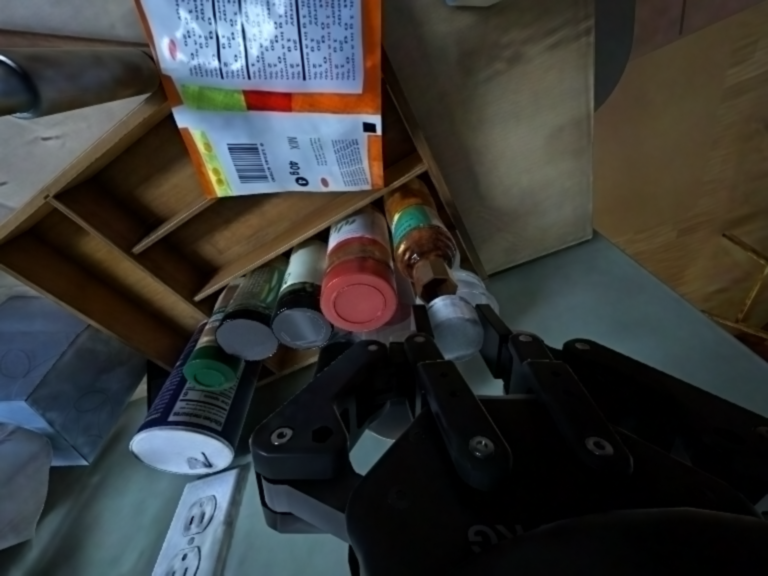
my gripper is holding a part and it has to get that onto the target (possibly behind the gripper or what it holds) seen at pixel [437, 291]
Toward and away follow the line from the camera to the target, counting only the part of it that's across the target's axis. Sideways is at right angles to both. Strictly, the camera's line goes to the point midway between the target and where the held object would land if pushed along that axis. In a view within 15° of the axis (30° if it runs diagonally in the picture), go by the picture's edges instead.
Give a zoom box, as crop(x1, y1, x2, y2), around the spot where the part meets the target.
crop(350, 270, 480, 400)
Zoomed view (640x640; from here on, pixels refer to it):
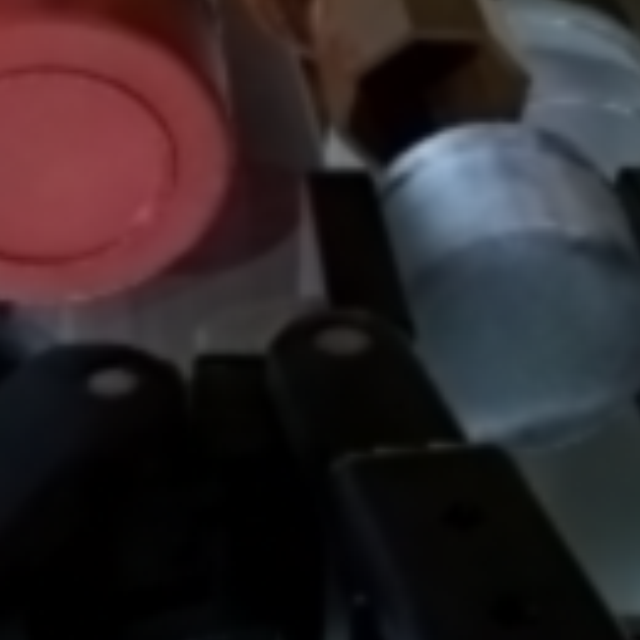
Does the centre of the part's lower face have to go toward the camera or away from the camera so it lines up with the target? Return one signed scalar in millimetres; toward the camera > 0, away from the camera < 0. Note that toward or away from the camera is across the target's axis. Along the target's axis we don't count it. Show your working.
Leading end at [486, 240], target at [432, 107]
Gap along the axis ≈ 22.3 mm
Pushed straight on, it lands at [444, 115]
Its miss has a component of 11.3 px away from the camera
Scale that way ≈ 6.32 px/mm
Offset = 11.3 / 6.32 = 1.8 mm
Final answer: +1.8
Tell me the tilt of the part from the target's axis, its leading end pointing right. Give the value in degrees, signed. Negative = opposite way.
0
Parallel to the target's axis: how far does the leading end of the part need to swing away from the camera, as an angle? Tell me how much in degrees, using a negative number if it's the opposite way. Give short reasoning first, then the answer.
Leading end at [486, 240]
20 mm back along its center line: [522, 347]
If it were straight, that would be at [533, 378]
The difference has a component of 28.9 px toward the camera
At about 6.71 px/mm, that's 28.9 / 6.71 = 4.3 mm
Its tail end leans asin(4.3 / 20) = 12° that way, so its leading end points away from the camera
Final answer: -12
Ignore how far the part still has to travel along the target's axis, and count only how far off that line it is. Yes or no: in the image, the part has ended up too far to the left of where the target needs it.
No
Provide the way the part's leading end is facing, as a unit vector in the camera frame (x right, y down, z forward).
[0.01, -0.43, 0.90]
